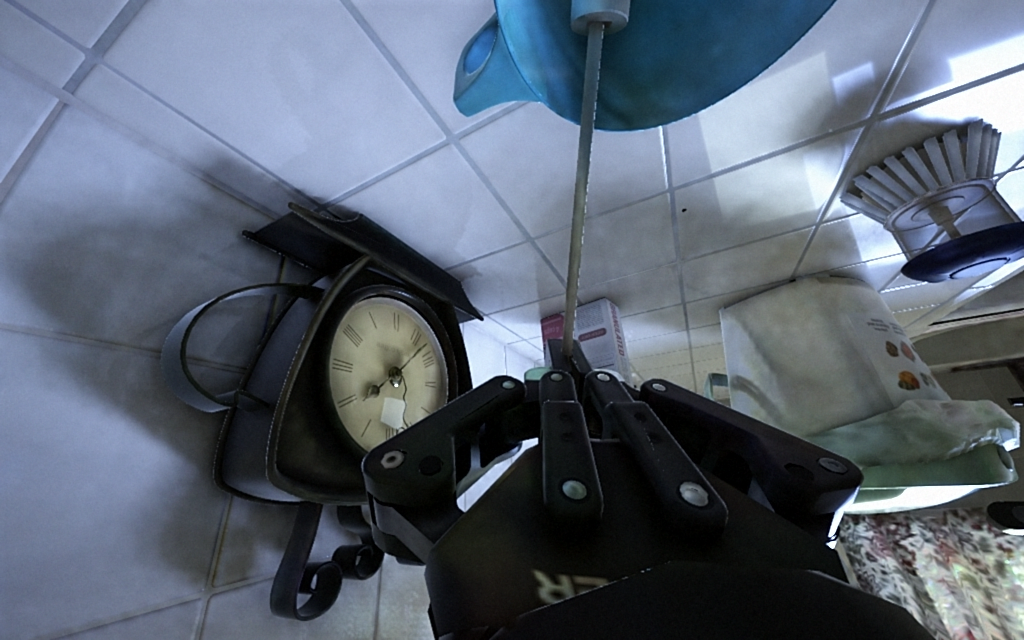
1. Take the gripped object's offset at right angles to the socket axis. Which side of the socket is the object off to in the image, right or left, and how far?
Left, 0.7 mm
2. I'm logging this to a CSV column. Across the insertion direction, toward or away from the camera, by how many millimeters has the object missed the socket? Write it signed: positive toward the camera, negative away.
4.1
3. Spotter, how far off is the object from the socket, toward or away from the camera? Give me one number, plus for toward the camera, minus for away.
+4.1 mm
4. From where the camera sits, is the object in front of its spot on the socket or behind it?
in front
